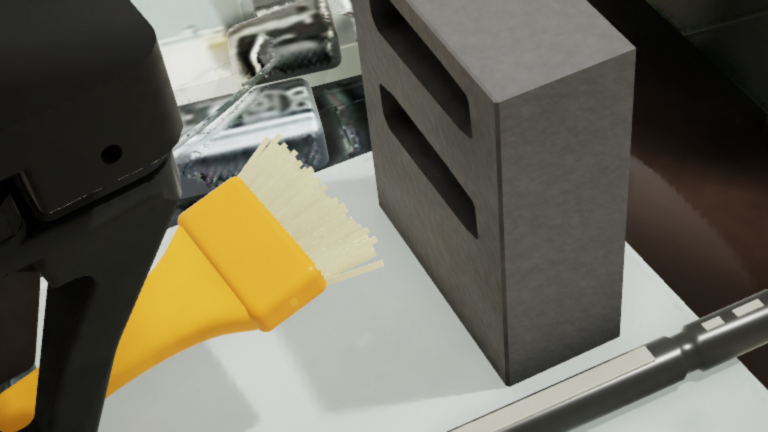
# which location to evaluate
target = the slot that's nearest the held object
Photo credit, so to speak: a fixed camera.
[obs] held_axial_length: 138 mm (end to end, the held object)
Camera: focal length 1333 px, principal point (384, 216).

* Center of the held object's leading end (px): (331, 191)
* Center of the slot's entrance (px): (426, 158)
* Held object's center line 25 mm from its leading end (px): (221, 271)
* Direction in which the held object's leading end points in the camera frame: [0.79, -0.59, 0.15]
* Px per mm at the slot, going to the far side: 1.5
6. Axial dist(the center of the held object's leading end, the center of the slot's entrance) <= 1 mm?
No
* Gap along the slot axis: 20.2 mm
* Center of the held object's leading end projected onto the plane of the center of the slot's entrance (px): (428, 152)
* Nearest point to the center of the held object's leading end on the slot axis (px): (330, 197)
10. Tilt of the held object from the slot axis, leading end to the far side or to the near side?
Near side
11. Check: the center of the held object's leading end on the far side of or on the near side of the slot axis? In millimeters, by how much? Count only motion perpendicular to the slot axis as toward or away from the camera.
2.7 mm to the near side
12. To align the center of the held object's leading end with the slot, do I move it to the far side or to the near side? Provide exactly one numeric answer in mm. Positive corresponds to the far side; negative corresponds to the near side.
2.7
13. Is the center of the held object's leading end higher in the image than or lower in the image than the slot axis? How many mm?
0.9 mm higher
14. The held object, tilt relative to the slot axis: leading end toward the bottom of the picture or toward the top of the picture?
Up
